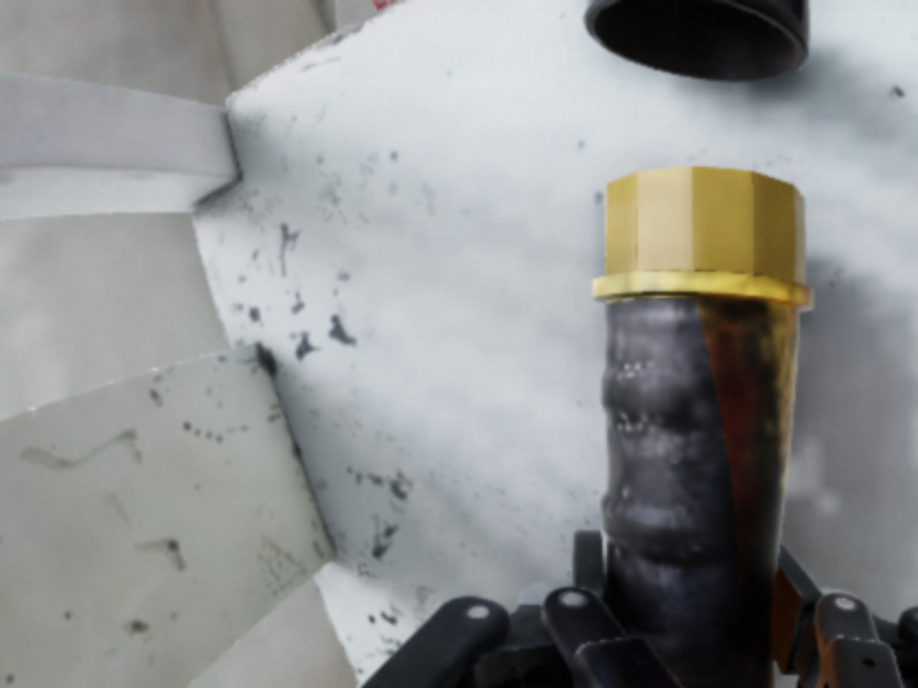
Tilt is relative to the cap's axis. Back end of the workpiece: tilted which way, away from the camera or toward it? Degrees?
Toward the camera, 5°
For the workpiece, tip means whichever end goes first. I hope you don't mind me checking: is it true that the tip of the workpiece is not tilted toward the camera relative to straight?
Yes
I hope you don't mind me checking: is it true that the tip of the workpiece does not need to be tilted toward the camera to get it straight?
No
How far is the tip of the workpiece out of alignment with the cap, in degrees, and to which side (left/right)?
9 degrees, left
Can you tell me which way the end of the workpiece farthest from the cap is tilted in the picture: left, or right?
Right
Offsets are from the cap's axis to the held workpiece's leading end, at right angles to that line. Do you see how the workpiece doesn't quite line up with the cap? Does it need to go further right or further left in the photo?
It needs to go further left.
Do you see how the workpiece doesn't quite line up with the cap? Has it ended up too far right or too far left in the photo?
It's ended up too far right.
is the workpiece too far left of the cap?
no
